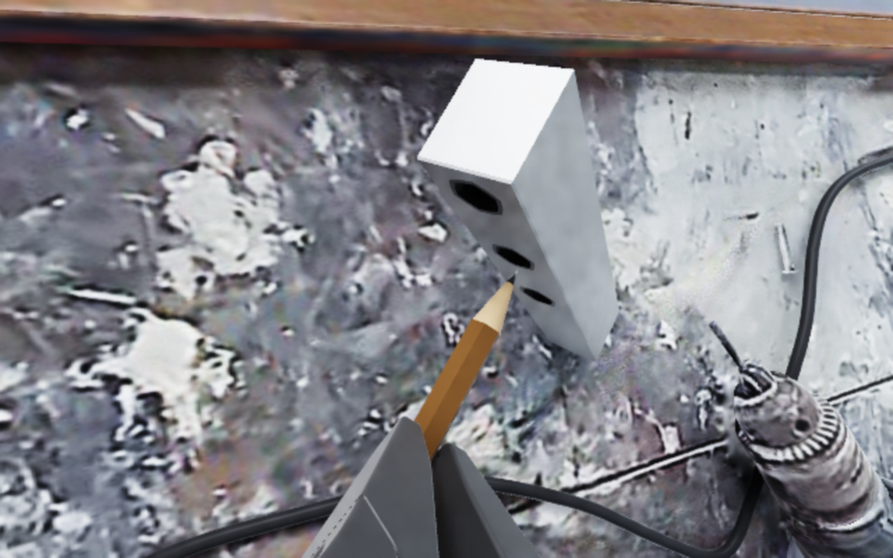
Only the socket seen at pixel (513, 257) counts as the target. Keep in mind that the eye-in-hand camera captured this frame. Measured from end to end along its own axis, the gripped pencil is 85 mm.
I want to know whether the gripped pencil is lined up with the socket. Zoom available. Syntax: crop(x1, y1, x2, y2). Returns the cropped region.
crop(380, 90, 660, 370)
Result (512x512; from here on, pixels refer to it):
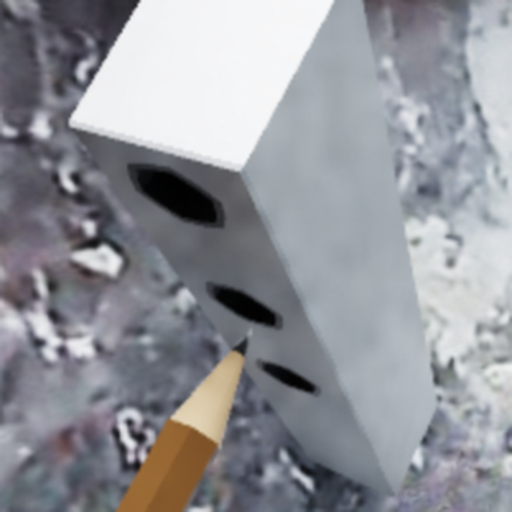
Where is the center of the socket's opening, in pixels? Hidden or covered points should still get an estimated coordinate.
(244, 306)
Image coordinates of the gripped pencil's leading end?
(252, 327)
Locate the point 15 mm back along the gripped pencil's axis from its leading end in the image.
(193, 435)
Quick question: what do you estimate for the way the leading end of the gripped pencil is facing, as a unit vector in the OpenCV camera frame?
[0.50, -0.83, 0.25]
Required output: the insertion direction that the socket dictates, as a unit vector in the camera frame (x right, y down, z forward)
[0.48, -0.86, 0.17]
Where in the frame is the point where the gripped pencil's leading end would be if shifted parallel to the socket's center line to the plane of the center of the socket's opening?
(275, 284)
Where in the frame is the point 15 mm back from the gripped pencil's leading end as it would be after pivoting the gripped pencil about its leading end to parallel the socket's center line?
(194, 438)
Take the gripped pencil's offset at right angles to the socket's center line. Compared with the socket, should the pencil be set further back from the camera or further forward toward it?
Further back
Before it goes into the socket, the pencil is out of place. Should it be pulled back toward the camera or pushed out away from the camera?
Pushed out
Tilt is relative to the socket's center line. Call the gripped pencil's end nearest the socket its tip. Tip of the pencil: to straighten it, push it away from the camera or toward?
Toward
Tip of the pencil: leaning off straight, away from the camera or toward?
Away
